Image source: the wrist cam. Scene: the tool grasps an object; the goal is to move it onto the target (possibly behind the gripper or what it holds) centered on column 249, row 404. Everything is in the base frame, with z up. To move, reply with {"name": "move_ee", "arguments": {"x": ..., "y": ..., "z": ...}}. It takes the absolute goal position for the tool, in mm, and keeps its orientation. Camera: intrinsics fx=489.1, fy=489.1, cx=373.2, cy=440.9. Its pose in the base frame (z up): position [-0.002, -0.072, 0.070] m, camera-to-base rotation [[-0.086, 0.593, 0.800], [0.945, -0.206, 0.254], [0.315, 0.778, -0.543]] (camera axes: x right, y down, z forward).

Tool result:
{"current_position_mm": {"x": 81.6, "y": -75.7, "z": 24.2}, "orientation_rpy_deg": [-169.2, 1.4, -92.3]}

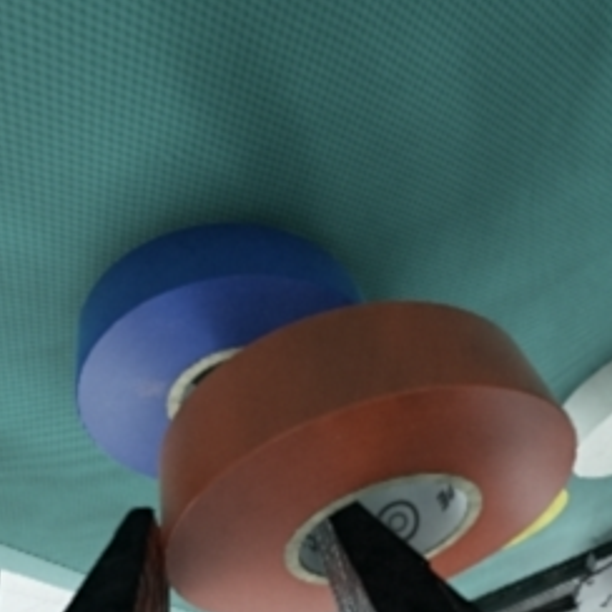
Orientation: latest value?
[-169.2, 1.4, -92.3]
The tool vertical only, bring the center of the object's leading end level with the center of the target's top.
{"name": "move_ee", "arguments": {"x": 81.6, "y": -75.7, "z": -4.5}}
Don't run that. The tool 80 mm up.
{"name": "move_ee", "arguments": {"x": 81.6, "y": -75.7, "z": 104.2}}
